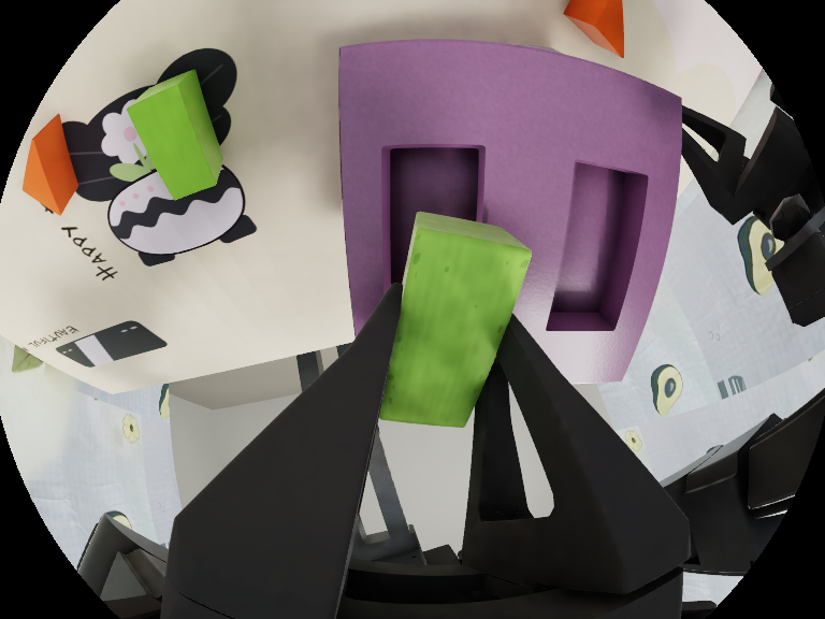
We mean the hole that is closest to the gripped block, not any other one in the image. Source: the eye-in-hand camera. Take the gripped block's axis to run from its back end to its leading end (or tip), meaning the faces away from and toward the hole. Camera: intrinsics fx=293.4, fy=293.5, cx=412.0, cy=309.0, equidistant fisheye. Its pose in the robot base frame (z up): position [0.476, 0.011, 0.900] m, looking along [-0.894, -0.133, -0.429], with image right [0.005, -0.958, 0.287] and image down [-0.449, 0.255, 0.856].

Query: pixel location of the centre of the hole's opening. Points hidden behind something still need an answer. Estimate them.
(430, 242)

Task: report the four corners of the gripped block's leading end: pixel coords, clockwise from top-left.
(413, 208), (502, 227), (456, 377), (386, 367)

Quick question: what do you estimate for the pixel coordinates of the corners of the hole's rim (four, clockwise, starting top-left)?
(378, 144), (485, 145), (473, 329), (385, 325)

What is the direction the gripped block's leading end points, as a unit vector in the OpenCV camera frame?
[0.01, -0.46, 0.89]

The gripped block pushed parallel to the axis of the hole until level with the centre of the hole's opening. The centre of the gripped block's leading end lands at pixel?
(438, 295)

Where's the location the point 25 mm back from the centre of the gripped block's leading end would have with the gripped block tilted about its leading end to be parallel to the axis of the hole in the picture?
(437, 346)

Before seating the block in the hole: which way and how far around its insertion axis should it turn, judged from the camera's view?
counterclockwise 10°

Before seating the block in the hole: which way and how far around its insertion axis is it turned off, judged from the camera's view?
clockwise 10°

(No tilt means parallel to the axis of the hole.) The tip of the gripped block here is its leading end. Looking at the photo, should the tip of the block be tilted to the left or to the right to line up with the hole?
To the right.

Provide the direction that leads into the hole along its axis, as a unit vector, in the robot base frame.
[-0.58, -0.32, -0.75]

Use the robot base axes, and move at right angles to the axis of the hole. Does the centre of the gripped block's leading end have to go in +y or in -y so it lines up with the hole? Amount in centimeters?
+y, 0.01 cm

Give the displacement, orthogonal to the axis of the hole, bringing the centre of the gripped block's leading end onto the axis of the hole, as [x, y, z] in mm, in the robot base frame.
[15.8, 0.1, -12.3]

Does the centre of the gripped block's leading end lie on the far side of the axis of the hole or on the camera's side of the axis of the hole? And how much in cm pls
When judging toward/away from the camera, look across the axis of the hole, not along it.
Far side, 1.96 cm

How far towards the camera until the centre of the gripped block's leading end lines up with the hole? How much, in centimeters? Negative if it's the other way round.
1.96
